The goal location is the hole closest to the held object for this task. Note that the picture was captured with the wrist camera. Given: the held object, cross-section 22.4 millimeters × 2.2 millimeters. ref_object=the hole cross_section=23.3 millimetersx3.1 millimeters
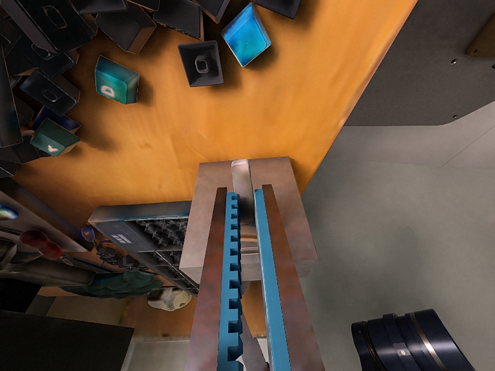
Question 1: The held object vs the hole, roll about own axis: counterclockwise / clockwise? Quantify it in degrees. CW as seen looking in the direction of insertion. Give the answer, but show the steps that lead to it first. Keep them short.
Across its leading end, its midline runs from (230, 239) to (269, 240)
Matched to the hole, that would run from (230, 241) to (269, 238)
So it's rolled about 6° clockwise
=> 6° clockwise

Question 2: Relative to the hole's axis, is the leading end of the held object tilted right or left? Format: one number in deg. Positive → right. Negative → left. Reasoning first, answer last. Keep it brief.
Leading end at (249, 240)
50 mm back along its center line: (244, 182)
If it were straight, that would be at (242, 180)
The difference has a component of 1.8 px right
At about 2.93 px/mm, that's 1.8 / 2.93 = 0.6 mm
Its rear end leans asin(0.6 / 50) = 1° that way, so its leading end points left
=> -1

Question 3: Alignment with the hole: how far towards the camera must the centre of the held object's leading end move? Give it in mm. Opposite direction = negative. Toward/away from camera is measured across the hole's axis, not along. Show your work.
Leading end at (249, 240), hole at (250, 250)
Gap along the axis ≈ 1.7 mm
Pushed straight in, it lands at (250, 241)
Its miss has a component of 9.4 px away from the camera
Scale that way ≈ 1.77 px/mm
Offset = 9.4 / 1.77 = 5.3 mm
=> 5.3

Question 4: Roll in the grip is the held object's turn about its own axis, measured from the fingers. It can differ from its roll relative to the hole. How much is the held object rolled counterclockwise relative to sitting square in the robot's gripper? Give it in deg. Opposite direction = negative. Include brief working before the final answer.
Across its leading end, its midline runs from (230, 239) to (269, 240)
Square in the fingers, that would run from (230, 241) to (269, 238)
So it's rolled about 6° clockwise
=> -6

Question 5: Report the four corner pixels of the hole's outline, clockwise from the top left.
(229, 249), (271, 246), (272, 252), (229, 255)

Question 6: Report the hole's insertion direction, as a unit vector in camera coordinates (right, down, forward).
[0.06, 0.64, 0.76]

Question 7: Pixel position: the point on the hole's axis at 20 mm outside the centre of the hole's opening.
(248, 235)

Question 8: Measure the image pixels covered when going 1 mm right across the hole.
1.8

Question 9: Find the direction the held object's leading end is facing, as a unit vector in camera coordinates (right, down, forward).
[0.05, 0.63, 0.77]

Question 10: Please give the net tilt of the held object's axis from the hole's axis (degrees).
1
